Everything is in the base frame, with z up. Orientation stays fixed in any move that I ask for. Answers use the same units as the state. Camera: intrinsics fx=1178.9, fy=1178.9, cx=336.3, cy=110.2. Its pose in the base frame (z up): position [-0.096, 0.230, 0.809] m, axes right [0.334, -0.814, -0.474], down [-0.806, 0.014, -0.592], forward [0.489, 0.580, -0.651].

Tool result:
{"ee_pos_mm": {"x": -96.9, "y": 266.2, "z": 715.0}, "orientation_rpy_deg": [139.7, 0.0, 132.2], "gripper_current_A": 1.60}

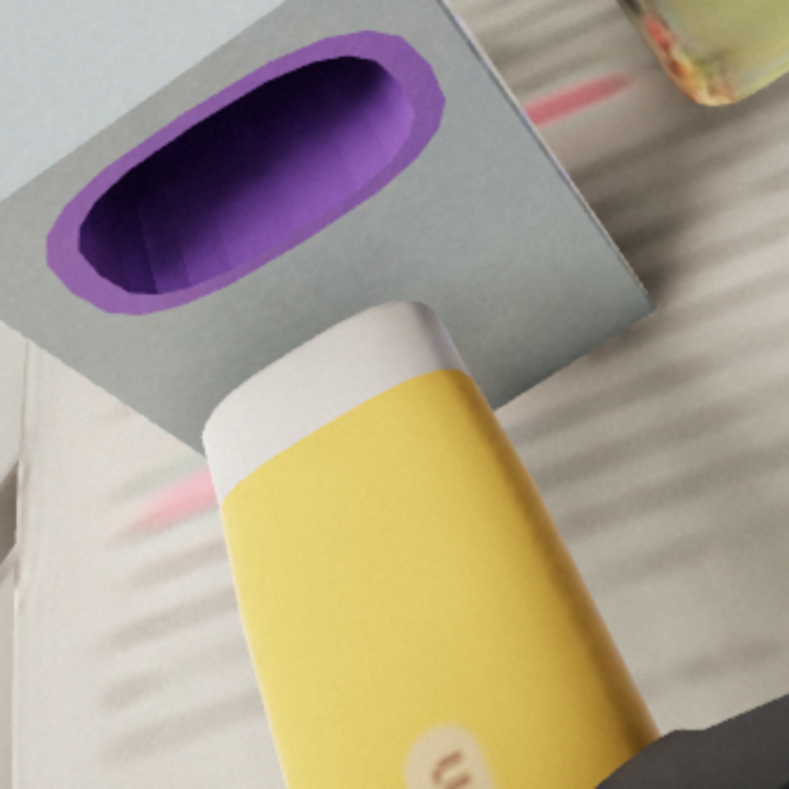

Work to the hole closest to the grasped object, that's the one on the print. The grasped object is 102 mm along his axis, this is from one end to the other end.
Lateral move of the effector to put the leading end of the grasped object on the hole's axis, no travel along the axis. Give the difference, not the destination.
{"x": 3.7, "y": -4.2, "z": 18.5}
